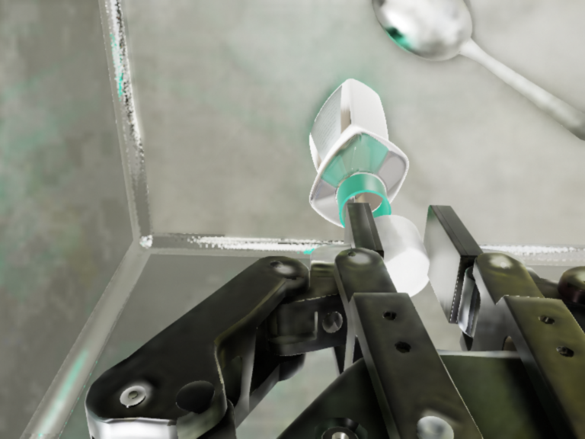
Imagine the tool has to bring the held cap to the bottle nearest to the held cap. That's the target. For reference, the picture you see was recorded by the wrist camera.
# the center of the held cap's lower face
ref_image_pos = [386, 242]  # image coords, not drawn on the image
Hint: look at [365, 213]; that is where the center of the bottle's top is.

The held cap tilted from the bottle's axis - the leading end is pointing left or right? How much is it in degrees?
1° left

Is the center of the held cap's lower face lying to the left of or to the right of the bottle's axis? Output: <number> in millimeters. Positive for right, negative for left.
4.9

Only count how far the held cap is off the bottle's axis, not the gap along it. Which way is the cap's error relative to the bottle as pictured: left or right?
Right

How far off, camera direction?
1.7 mm too far from the camera.

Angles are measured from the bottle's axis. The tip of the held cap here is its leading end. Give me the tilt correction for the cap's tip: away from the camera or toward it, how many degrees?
Away from the camera, 5°

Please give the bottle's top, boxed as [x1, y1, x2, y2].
[339, 190, 391, 235]

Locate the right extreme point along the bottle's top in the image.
[391, 207]

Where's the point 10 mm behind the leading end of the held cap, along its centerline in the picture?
[391, 259]

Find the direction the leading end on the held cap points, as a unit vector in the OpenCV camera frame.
[-0.03, -0.55, 0.83]

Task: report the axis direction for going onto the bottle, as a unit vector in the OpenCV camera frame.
[0.02, -0.48, 0.88]

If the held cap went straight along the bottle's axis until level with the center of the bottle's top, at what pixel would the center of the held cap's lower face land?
[378, 214]

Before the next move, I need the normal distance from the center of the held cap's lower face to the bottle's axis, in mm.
5.2
